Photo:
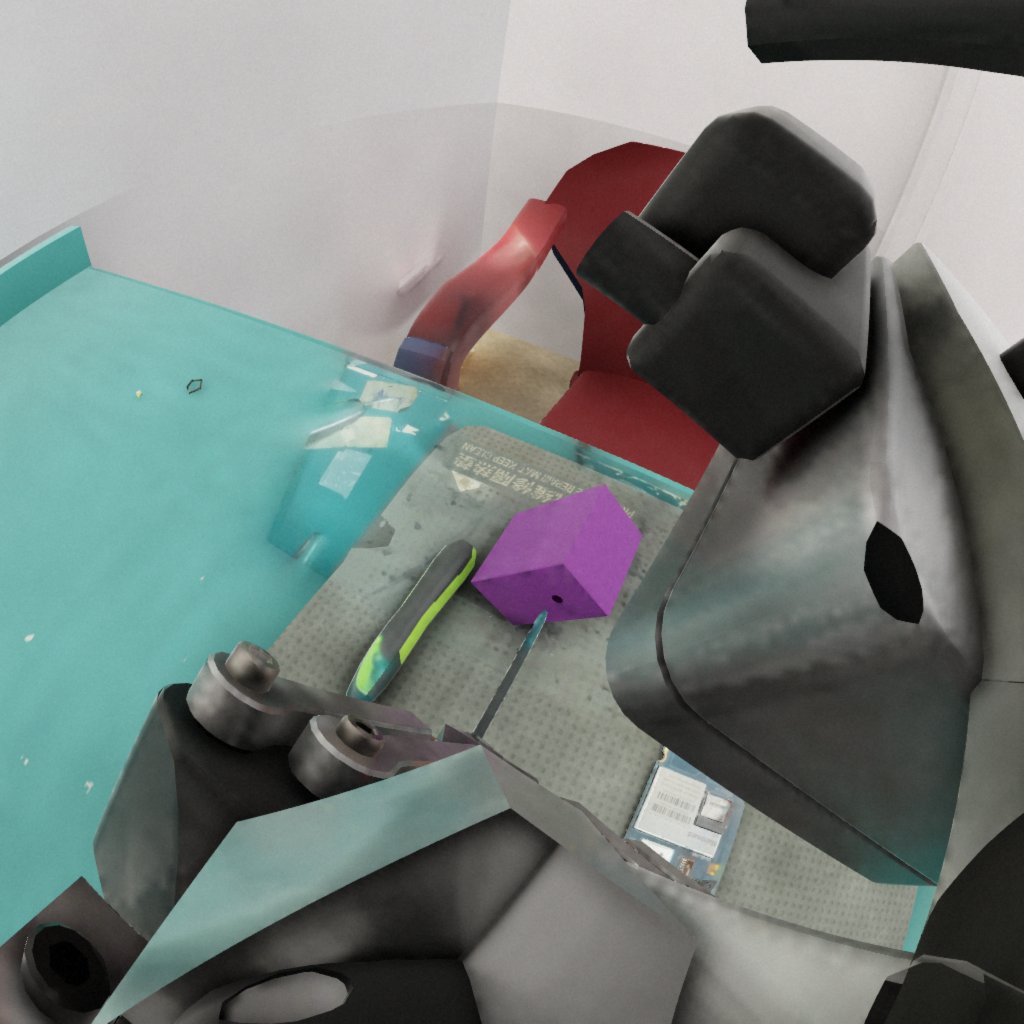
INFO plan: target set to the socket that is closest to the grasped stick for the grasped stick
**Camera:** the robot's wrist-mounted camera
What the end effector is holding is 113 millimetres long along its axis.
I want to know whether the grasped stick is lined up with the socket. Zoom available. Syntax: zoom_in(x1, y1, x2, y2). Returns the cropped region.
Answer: zoom_in(470, 570, 590, 690)
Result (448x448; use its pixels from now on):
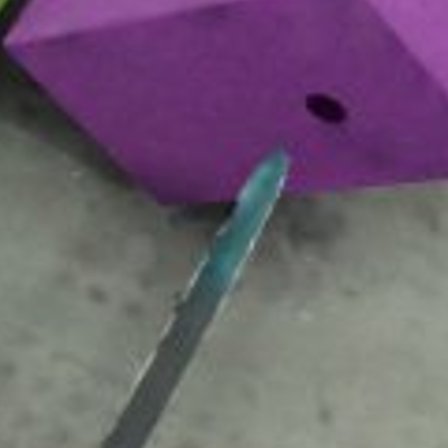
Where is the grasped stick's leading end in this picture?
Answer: (280, 156)
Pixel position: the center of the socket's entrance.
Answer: (325, 108)
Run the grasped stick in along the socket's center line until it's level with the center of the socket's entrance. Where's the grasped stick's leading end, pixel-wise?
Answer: (305, 109)
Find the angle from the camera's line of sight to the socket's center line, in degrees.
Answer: 59
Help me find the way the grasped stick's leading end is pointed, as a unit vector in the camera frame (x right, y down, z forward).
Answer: [0.40, -0.55, 0.73]
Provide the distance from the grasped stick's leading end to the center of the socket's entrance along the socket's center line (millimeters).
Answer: 6.5
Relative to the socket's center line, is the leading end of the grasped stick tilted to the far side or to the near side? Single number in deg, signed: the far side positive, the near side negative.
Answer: 10
